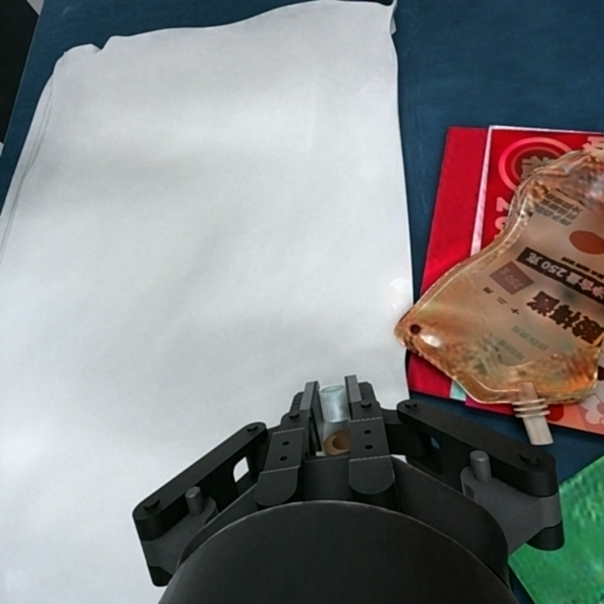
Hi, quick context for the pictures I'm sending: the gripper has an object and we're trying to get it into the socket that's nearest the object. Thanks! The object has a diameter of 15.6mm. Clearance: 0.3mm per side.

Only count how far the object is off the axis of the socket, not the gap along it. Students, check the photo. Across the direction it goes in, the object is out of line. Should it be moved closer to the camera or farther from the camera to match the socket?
Closer
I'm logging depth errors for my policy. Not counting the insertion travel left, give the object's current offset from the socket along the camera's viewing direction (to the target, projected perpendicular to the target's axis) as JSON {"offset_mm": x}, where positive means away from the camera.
{"offset_mm": 5.0}
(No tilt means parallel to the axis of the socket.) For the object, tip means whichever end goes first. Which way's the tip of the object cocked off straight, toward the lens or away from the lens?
Toward
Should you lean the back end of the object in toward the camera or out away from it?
toward
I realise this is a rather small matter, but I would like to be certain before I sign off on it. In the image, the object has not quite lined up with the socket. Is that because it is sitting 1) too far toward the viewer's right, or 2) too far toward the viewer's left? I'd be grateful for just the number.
2
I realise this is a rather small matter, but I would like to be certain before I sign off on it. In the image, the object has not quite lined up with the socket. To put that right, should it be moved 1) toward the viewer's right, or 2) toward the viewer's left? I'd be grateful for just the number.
1
